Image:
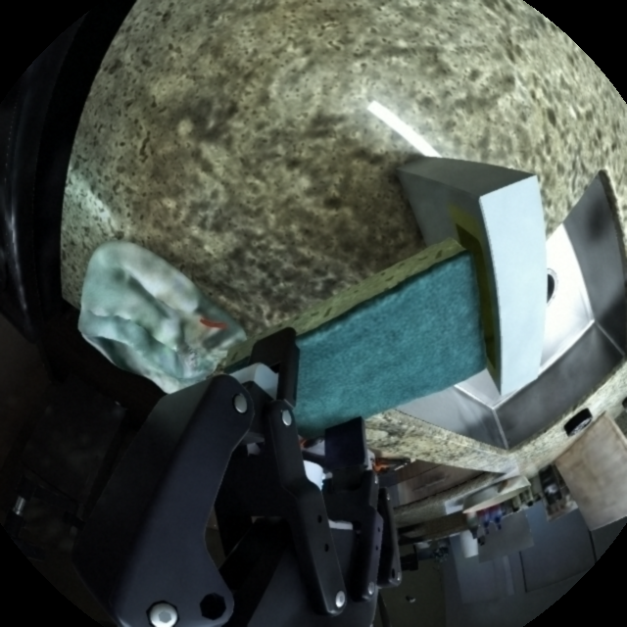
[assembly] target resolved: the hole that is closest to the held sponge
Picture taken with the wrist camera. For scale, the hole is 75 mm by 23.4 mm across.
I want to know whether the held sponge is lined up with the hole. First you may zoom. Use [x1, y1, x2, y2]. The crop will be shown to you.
[260, 150, 590, 480]
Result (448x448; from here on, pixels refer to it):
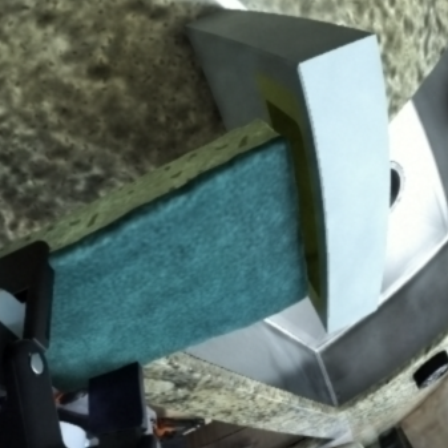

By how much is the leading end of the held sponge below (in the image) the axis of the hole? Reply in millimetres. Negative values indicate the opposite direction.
+1

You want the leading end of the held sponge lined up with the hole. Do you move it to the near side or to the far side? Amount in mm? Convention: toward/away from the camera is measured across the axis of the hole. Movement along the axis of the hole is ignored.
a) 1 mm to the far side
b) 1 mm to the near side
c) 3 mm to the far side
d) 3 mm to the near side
d

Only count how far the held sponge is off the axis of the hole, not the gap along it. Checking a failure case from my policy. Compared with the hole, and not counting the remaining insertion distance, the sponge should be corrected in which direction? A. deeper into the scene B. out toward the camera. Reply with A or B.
B

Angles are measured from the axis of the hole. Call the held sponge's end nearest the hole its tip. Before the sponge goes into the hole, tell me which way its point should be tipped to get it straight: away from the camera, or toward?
Toward

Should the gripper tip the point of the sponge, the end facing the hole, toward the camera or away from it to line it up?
Toward the camera

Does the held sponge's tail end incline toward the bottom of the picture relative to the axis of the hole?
yes

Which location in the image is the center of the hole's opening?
[300, 209]

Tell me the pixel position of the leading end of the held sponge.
[294, 214]

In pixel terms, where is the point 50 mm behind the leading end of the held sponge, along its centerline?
[165, 276]

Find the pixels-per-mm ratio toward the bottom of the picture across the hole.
3.0

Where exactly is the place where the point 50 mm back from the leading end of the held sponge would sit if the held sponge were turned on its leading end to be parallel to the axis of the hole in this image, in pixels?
[163, 269]
